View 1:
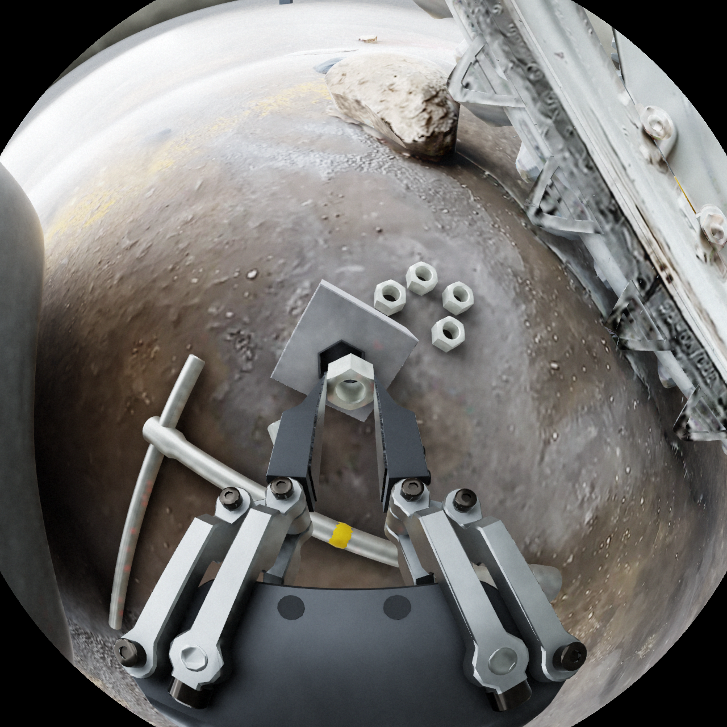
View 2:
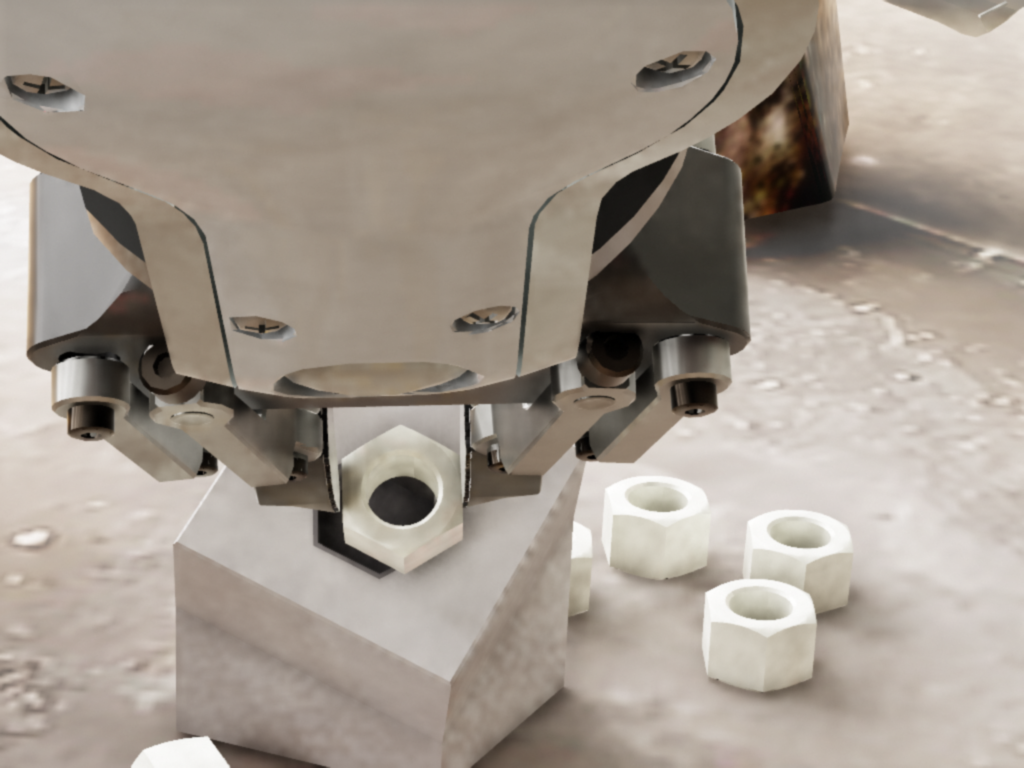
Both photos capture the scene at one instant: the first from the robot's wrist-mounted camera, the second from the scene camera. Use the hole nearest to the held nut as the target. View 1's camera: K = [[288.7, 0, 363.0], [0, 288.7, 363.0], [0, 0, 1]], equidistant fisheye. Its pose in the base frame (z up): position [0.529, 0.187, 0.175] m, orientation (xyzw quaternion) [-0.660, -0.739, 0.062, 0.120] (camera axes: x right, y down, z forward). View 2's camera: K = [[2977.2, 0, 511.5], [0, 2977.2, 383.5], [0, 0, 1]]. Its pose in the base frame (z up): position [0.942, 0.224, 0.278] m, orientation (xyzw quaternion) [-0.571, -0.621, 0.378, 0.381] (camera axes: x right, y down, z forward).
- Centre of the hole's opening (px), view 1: [341, 365]
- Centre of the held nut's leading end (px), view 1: [350, 372]
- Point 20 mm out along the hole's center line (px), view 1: [343, 383]
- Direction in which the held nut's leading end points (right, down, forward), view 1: [-0.03, -0.55, 0.83]
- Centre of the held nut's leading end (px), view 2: [403, 510]
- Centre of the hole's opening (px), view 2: [377, 511]
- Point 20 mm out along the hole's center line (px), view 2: [383, 455]
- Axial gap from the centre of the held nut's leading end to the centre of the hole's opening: 4 mm
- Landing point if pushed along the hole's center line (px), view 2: [401, 521]
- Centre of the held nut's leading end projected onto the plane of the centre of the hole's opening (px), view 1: [350, 369]

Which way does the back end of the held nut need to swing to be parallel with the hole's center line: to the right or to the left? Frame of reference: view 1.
Right

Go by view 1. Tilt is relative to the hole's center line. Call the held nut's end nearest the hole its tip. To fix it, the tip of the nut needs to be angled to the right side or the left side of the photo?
It needs to be angled to the left side.

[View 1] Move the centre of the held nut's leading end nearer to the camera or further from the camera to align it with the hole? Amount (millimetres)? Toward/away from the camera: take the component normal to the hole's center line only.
Nearer, 2 mm

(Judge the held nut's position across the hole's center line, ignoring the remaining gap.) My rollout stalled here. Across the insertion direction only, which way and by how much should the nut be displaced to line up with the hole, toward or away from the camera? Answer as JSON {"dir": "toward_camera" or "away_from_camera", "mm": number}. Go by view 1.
{"dir": "toward_camera", "mm": 2}

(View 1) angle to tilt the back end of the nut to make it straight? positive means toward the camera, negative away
+12.0°

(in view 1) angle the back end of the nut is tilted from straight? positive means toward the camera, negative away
-12.0°

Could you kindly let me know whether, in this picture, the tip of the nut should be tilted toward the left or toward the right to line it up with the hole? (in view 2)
The tip should be tilted toward the left.

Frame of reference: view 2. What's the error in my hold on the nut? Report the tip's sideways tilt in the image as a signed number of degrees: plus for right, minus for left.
2.3°
